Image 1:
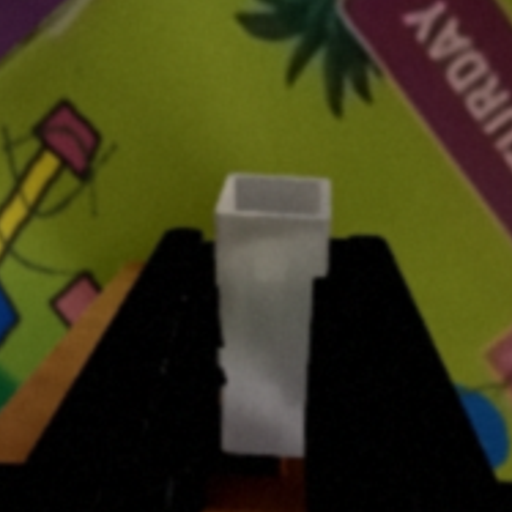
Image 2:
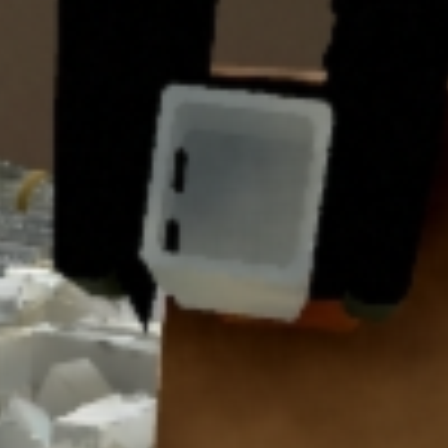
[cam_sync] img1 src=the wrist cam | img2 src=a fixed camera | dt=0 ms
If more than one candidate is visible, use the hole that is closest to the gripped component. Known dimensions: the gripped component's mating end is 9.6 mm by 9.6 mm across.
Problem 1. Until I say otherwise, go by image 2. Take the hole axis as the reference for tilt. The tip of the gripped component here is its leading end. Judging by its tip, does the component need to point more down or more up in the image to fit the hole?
up

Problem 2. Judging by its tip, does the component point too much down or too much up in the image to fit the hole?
down

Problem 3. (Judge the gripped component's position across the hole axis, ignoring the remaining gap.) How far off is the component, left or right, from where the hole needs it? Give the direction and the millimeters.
3.2 mm left

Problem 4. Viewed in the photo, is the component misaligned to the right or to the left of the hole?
Left

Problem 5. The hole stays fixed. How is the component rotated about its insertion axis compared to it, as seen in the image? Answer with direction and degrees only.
clockwise 3 degrees

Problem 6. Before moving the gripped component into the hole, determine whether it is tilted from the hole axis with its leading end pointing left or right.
Left

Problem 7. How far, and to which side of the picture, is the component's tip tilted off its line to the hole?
2° to the left
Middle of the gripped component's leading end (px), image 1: (268, 425)
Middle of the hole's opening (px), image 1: (236, 447)
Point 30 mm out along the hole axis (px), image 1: (249, 165)
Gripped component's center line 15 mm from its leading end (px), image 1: (272, 302)
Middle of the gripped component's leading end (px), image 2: (246, 247)
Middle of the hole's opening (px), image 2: (294, 250)
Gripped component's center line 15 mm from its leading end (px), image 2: (240, 214)
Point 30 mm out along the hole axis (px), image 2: (269, 309)
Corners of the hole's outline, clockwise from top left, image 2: (228, 168), (375, 177), (358, 331), (216, 321)
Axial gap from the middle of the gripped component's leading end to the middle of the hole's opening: 3.0 mm
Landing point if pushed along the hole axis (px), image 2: (249, 242)
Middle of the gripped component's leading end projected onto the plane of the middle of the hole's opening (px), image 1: (266, 450)
